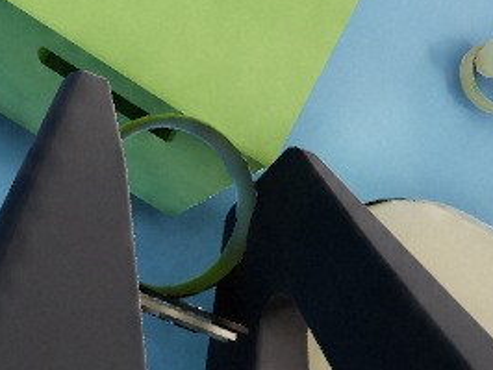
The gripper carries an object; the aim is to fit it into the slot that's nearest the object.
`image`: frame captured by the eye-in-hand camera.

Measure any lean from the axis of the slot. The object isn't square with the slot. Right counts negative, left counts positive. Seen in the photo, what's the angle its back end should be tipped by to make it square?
8°
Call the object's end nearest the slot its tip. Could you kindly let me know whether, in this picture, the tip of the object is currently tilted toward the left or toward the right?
The tip is tilted toward the left.
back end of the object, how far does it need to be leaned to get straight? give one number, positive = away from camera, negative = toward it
-5°
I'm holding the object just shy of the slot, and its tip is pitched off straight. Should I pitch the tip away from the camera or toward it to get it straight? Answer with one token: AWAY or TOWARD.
AWAY
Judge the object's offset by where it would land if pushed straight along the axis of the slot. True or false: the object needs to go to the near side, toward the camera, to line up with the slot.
False
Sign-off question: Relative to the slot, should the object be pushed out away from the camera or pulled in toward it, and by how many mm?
Out away from the camera, 13.0 mm
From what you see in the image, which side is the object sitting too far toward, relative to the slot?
The right
